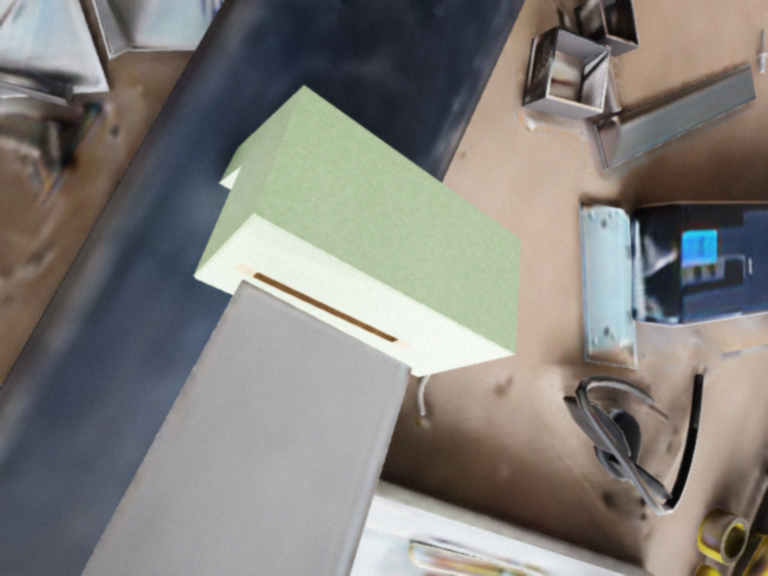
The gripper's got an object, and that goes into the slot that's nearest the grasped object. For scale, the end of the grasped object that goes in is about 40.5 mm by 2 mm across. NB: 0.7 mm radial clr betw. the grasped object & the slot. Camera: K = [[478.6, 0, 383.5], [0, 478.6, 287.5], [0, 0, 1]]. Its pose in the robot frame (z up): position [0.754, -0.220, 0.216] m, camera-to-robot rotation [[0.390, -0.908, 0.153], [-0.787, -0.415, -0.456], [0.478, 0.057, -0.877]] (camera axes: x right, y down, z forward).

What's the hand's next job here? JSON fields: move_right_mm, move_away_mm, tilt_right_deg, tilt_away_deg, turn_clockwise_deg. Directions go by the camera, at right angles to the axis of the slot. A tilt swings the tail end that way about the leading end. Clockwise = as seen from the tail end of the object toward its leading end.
{"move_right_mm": -0.8, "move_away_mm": 16.8, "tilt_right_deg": 7, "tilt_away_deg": 0, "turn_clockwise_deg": 11}
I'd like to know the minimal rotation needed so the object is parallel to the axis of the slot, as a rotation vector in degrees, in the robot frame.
[2, 3, 6]
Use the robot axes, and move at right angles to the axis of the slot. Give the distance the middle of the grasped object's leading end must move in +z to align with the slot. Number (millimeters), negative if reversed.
-14
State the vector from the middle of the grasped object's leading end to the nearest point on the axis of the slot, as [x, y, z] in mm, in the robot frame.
[-5.9, -6.4, -14.3]
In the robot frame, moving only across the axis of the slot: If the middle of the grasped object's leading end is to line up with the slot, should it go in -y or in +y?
-y
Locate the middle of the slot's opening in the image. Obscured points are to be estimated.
(330, 310)
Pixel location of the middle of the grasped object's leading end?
(331, 323)
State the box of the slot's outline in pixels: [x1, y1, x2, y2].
[251, 272, 399, 342]
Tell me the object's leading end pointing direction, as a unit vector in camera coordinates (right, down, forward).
[0.29, -0.83, 0.48]
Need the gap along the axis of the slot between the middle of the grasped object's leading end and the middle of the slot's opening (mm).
10 mm
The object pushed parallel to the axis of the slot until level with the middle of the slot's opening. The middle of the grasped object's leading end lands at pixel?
(342, 280)
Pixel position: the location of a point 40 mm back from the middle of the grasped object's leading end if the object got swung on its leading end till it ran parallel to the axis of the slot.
(276, 534)
